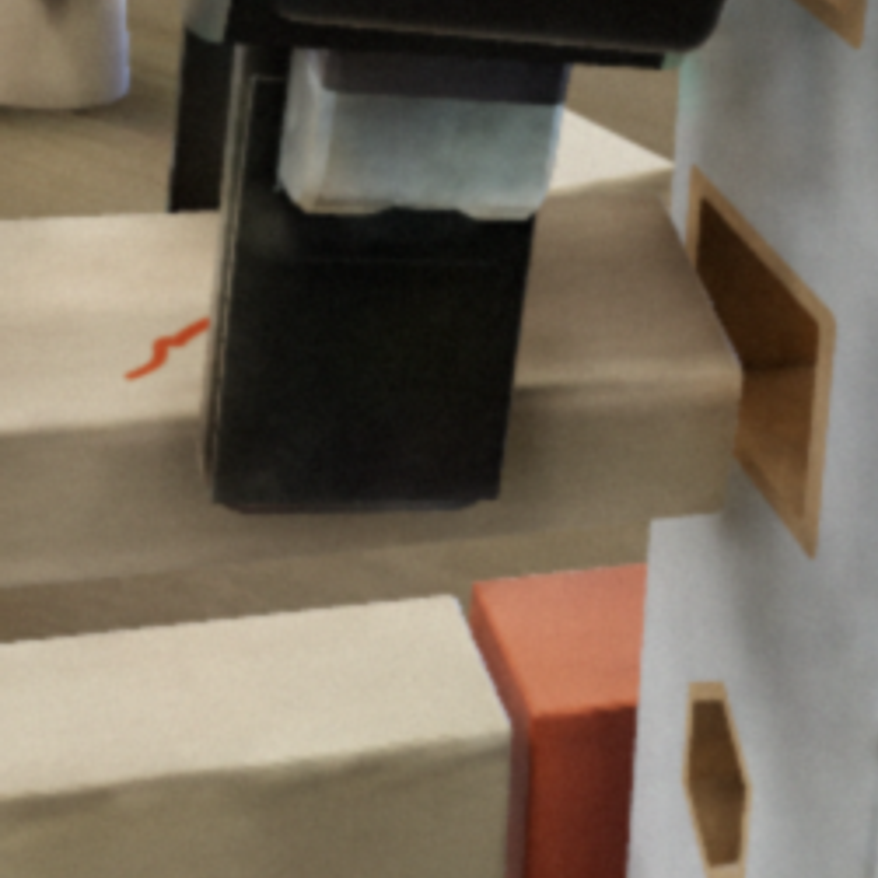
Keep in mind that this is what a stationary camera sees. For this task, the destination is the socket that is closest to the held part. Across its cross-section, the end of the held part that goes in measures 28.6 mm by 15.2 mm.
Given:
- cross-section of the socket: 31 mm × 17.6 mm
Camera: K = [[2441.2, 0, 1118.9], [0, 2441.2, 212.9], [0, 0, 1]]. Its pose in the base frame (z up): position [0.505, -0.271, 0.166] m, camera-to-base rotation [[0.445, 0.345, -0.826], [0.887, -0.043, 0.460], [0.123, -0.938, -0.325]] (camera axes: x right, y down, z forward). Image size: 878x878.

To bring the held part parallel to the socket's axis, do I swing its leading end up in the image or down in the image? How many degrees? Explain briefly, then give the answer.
Leading end at (692, 346)
50 mm back along its center line: (70, 393)
If it were straight, that would be at (71, 390)
The difference has a component of 2.6 px down in the image
At about 12.81 px/mm, that's 2.6 / 12.81 = 0.2 mm
Its back end leans asin(0.2 / 50) = 0° that way
=> 0 degrees
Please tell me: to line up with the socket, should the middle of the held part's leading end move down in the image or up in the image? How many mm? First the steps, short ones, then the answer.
Leading end at (692, 346), socket at (749, 351)
Gap along the axis ≈ 2.9 mm
Pushed straight in, it lands at (724, 344)
Its miss has a component of 8.8 px up in the image
Scale that way ≈ 11.56 px/mm
Offset = 8.8 / 11.56 = 0.8 mm
=> down, 0.8 mm
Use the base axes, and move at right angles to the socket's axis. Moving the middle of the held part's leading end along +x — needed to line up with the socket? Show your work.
Move down in the image ≈ 0.8 mm, along [0.41, 0.00, -0.91]
Move farther from the camera ≈ -6.7 mm, along [-0.91, 0.00, -0.41]
x: 0.8 × 0.41 + -6.7 × -0.91 = 6.4 mm
=> yes
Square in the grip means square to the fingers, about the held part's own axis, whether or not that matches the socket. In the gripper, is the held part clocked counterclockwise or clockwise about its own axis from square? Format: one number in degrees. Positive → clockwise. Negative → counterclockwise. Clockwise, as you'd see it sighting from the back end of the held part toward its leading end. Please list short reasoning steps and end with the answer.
Across its leading end, its midline runs from (683, 416) to (701, 274)
Square in the fingers, that would run from (687, 424) to (697, 266)
So it's rolled about 11° clockwise
=> 11
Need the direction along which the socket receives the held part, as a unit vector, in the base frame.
[0.00, 1.00, 0.00]
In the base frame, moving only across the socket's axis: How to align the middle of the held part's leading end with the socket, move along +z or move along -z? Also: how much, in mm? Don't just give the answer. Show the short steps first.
Move down in the image ≈ 0.8 mm, along [0.41, 0.00, -0.91]
Move farther from the camera ≈ -6.7 mm, along [-0.91, 0.00, -0.41]
z: 0.8 × -0.91 + -6.7 × -0.41 = 2.0 mm
=> +z, 2.0 mm
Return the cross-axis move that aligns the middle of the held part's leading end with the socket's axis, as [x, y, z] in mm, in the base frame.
[6.4, 0.0, 2.0]
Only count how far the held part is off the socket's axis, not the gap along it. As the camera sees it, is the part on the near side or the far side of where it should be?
the far side
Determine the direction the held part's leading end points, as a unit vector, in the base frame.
[0.03, 1.00, 0.02]
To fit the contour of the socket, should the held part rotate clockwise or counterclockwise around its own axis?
counterclockwise
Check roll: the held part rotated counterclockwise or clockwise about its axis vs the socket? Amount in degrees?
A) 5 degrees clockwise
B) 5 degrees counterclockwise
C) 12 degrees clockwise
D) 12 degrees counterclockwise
C
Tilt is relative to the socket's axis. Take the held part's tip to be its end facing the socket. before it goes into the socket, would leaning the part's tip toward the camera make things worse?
yes
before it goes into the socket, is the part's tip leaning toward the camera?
yes
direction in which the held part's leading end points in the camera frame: [0.90, -0.05, 0.43]
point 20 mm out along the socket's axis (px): (514, 368)
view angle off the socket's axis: 71 degrees
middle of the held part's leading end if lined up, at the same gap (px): (716, 353)
